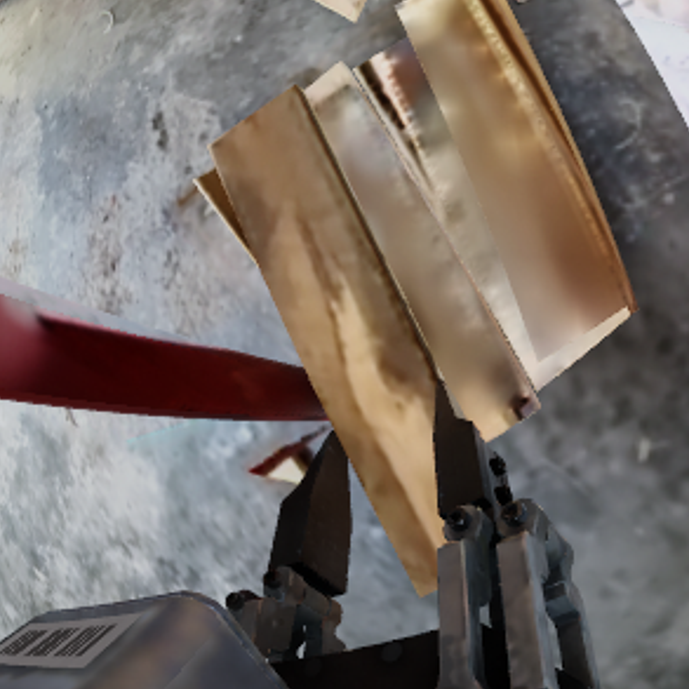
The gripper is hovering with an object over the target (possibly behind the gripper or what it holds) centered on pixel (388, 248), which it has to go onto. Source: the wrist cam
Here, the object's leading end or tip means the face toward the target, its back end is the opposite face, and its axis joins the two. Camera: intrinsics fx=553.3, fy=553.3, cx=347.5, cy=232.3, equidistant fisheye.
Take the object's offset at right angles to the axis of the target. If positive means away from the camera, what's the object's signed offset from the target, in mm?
-24.9 mm
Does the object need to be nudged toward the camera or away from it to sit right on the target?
Away from it
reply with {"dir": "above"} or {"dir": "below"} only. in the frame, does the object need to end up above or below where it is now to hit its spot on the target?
{"dir": "above"}
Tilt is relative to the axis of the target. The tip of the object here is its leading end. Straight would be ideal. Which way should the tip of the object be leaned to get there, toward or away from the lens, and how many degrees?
Toward the lens, 4°
